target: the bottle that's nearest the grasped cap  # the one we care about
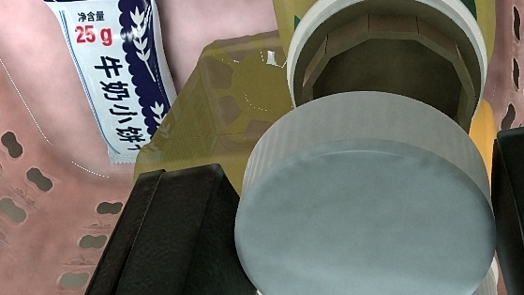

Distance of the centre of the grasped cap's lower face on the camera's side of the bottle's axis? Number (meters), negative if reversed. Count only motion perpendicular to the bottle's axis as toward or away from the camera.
-0.002
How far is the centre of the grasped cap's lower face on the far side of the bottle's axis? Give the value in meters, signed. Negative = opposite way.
0.002
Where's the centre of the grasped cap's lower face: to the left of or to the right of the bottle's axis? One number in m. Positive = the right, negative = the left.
-0.004
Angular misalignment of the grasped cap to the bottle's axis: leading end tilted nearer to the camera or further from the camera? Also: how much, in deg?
nearer, 1°
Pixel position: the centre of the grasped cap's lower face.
(364, 197)
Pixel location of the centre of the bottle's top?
(386, 113)
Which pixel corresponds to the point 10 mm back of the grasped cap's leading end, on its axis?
(363, 240)
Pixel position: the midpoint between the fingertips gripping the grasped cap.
(366, 180)
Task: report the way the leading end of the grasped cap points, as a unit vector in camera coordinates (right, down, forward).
[0.06, -0.62, 0.78]
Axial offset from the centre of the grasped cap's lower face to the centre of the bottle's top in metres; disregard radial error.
0.023 m
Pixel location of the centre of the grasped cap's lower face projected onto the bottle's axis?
(389, 187)
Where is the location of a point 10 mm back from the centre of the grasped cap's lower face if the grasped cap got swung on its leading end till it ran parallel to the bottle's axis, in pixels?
(363, 239)
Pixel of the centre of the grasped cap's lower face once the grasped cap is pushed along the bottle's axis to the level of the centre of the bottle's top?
(366, 123)
